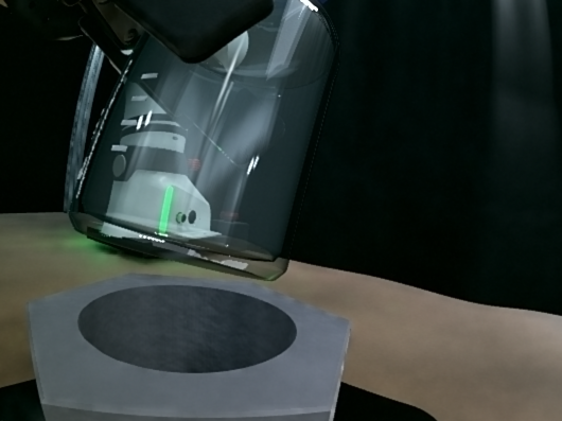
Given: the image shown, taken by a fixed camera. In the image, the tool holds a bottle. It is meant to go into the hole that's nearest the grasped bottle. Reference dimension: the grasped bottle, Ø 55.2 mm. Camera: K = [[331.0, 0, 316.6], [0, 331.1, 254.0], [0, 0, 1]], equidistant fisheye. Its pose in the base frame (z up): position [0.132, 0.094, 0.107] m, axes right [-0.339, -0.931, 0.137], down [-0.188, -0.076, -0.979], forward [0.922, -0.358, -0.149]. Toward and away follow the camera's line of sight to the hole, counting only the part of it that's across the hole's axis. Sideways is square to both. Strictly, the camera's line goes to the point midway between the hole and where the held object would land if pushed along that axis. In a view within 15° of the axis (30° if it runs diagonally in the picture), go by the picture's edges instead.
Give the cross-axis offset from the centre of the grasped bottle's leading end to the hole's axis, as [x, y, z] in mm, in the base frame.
[2.8, -4.0, 0.0]

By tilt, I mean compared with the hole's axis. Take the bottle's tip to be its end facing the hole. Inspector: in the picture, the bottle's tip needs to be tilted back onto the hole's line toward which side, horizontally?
Right

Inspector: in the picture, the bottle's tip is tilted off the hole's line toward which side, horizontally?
Left

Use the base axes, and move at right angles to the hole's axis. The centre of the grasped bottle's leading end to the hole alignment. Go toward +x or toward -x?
+x

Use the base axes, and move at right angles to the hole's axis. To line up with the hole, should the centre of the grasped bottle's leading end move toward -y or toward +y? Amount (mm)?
-y, 4.0 mm

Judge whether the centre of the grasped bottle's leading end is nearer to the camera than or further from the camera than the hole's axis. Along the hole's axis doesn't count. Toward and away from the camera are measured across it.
nearer

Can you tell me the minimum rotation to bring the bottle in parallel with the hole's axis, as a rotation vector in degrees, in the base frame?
[-10, -10, 0]

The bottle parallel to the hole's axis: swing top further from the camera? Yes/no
no

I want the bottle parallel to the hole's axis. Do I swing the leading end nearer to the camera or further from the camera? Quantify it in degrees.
further, 10°
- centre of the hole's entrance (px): x=187, y=316
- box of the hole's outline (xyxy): [78, 285, 296, 372]
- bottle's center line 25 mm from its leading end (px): x=201, y=158
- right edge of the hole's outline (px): x=291, y=318
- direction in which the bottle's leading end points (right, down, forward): [-0.23, 0.97, -0.08]
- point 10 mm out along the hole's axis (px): x=188, y=279
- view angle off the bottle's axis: 88°
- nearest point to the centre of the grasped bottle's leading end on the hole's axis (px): x=190, y=255
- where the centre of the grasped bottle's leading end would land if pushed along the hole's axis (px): x=171, y=319
